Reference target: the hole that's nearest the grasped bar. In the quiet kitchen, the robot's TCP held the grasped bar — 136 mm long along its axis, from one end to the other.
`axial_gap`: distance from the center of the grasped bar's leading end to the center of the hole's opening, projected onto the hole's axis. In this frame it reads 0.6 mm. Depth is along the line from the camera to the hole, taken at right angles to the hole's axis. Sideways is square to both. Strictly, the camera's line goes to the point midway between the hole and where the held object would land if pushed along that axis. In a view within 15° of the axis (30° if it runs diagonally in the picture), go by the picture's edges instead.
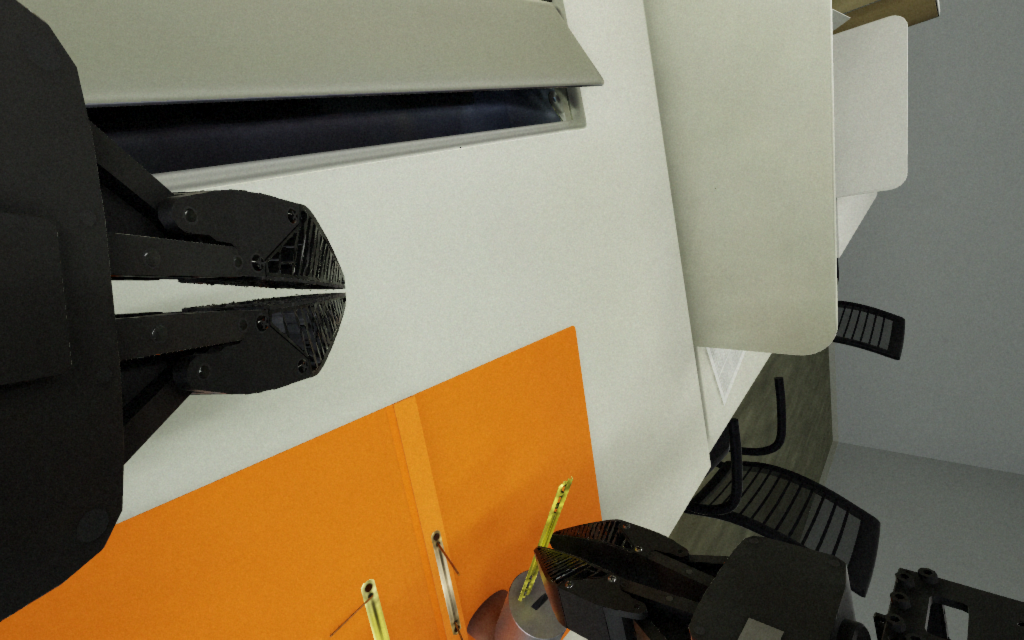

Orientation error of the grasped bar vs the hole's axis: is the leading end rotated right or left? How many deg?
right, 1°
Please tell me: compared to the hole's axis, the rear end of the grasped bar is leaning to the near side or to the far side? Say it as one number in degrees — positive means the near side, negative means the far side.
-1
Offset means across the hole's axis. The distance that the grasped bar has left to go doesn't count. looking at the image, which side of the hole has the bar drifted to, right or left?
left
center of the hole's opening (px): (540, 601)
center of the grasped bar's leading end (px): (524, 597)
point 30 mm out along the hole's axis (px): (549, 581)
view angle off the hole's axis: 30°
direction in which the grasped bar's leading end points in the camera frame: [-0.19, 0.85, 0.48]
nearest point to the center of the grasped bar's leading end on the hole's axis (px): (540, 601)
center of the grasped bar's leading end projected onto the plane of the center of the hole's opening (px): (524, 597)
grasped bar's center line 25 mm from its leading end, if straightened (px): (531, 580)
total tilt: 1°
